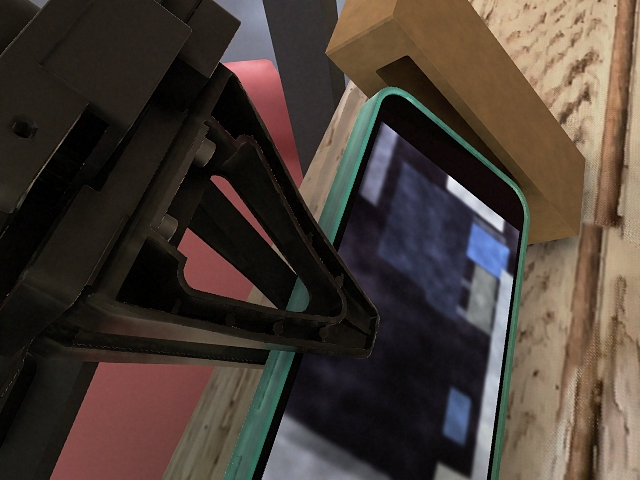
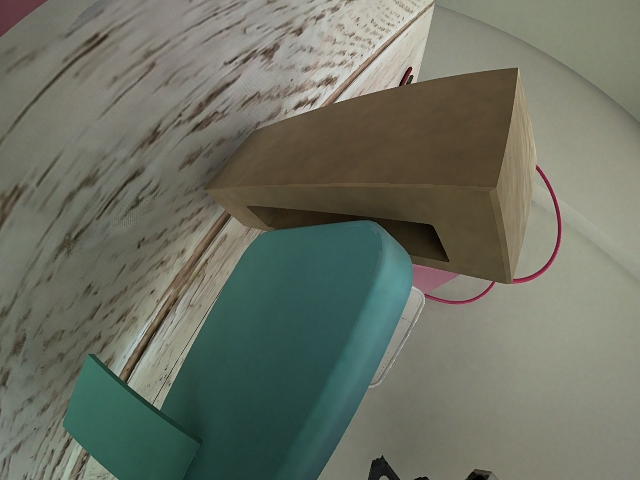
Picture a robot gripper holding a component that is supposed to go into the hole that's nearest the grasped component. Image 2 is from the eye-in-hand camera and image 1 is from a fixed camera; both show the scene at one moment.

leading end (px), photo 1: x=454, y=144
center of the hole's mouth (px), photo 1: x=457, y=137
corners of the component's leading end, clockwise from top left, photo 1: x=381, y=99, x=400, y=84, x=521, y=186, x=500, y=196
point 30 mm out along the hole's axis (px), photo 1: x=443, y=201
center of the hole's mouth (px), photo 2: x=318, y=225
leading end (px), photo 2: x=313, y=235
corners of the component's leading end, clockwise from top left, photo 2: x=261, y=231, x=378, y=216, x=405, y=242, x=280, y=244
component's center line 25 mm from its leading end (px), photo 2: x=274, y=308
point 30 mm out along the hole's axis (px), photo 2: x=265, y=307
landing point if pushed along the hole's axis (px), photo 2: x=320, y=225
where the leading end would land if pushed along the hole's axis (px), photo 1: x=455, y=136

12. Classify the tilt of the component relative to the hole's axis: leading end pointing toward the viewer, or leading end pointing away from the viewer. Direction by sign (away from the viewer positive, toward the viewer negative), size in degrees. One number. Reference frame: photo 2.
1.4

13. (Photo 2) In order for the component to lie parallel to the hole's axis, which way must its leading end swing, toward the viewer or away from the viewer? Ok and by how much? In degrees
1.4 degrees toward

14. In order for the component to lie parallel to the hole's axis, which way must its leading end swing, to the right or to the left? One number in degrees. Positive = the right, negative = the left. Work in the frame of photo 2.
4.5

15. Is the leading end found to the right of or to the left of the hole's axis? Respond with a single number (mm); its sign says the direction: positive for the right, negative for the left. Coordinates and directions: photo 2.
0.3

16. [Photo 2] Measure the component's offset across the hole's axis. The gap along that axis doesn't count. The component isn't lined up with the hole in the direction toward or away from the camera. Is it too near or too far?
Too near

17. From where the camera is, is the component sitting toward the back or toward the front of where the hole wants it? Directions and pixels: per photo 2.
front

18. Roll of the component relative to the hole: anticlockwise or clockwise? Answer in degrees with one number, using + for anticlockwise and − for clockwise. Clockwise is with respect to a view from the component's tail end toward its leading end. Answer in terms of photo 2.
11.0

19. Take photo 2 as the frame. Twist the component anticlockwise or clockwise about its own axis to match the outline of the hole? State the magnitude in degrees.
11.0 degrees clockwise
